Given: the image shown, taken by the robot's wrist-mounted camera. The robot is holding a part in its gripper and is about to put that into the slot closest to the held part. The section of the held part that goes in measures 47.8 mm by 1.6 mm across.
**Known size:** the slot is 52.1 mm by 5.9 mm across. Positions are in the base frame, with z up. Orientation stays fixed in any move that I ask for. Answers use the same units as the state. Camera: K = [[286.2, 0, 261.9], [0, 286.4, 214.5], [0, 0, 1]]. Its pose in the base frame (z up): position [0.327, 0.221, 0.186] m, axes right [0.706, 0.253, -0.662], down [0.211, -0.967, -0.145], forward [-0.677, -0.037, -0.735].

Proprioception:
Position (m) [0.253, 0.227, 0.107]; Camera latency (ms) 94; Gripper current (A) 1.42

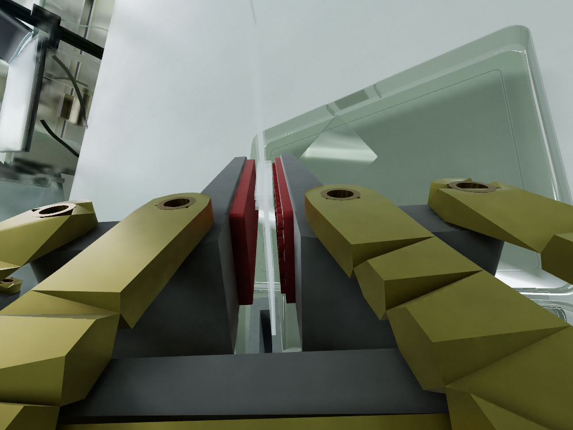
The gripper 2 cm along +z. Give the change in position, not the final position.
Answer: [0.000, 0.000, 0.020]
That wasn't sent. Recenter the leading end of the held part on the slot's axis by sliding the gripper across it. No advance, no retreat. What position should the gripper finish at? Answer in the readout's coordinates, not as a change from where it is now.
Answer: [0.257, 0.221, 0.117]
